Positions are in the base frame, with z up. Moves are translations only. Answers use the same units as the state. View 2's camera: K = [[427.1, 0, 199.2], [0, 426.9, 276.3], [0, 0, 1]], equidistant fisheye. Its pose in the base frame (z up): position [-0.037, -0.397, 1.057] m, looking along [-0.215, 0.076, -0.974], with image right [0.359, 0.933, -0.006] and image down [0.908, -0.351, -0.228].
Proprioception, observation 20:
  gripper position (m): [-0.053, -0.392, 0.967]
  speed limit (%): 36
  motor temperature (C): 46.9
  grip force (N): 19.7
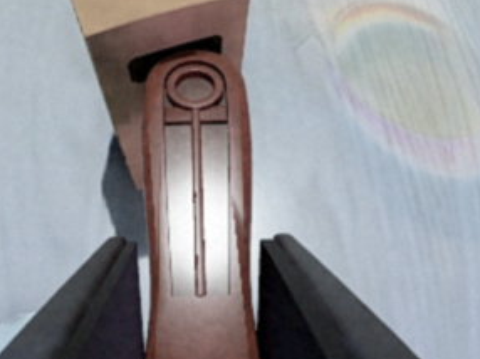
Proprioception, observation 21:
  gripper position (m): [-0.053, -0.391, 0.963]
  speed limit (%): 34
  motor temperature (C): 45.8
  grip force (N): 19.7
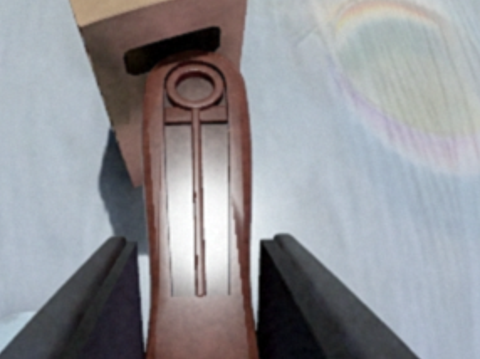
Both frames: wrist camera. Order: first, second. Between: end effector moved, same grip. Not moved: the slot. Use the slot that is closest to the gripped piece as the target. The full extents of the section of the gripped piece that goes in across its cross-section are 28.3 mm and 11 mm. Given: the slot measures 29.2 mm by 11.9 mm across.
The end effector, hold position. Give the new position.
[-0.053, -0.391, 0.963]
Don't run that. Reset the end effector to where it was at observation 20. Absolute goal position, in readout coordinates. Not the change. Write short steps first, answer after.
Now at [-0.053, -0.391, 0.963]
Move by [0.000, -0.001, 0.004]
x: -0.053 + 0.000 = -0.053
y: -0.391 - 0.001 = -0.392
z: 0.963 + 0.004 = 0.967
Final answer: [-0.053, -0.392, 0.967]
